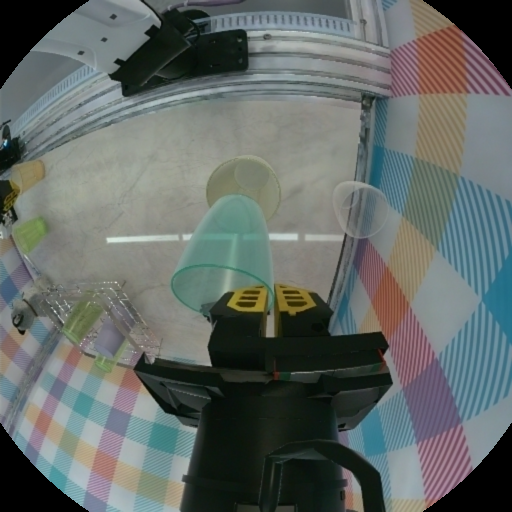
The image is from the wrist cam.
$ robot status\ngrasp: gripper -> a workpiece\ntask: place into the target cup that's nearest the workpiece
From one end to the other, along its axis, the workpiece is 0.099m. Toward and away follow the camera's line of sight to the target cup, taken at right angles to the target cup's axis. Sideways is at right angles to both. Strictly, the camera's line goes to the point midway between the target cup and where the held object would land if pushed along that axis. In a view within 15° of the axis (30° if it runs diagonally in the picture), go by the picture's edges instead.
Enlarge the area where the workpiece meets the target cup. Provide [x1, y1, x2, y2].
[130, 130, 330, 330]
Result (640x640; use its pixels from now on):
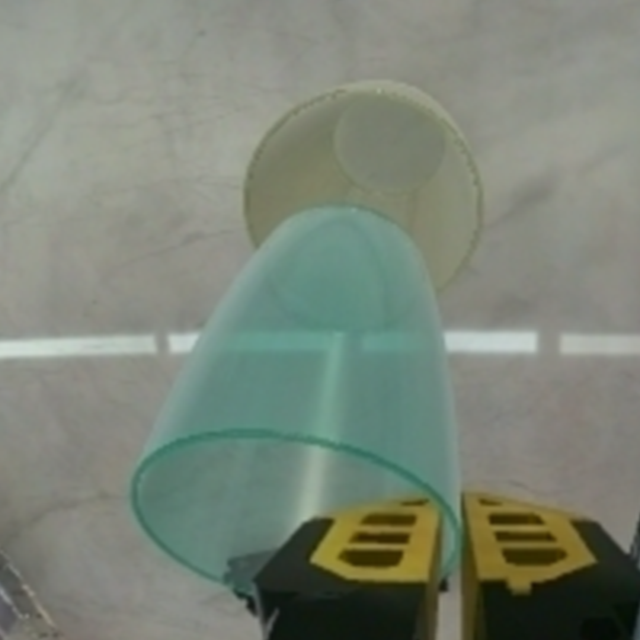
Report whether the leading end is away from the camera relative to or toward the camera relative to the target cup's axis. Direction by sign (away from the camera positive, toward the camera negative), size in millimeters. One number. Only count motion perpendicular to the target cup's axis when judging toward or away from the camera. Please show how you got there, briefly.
Leading end at (344, 268), target cup at (360, 209)
Gap along the axis ≈ 8.8 mm
Pushed straight in, it lands at (348, 259)
Its miss has a component of 50.6 px away from the camera
Scale that way ≈ 2.82 px/mm
Offset = 50.6 / 2.82 = 17.9 mm
=> 17.9
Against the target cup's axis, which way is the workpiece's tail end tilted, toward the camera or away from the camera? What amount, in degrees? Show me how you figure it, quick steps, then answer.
Leading end at (344, 268)
50 mm back along its center line: (321, 382)
If it were straight, that would be at (317, 341)
The difference has a component of 40.8 px away from the camera
At about 3.21 px/mm, that's 40.8 / 3.21 = 12.7 mm
Its tail end leans asin(12.7 / 50) = 15° that way, so its leading end points toward the camera
=> away, 15°
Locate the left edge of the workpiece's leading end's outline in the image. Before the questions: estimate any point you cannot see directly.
(267, 245)
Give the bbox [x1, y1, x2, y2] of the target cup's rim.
[247, 95, 477, 314]
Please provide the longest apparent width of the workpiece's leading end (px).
161 px
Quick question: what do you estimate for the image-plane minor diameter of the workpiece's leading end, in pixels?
125 px
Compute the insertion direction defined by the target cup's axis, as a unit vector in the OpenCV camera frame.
[0.06, -0.55, 0.83]
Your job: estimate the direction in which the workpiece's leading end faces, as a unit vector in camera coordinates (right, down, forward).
[0.06, -0.76, 0.65]
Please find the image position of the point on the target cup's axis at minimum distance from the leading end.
(357, 218)
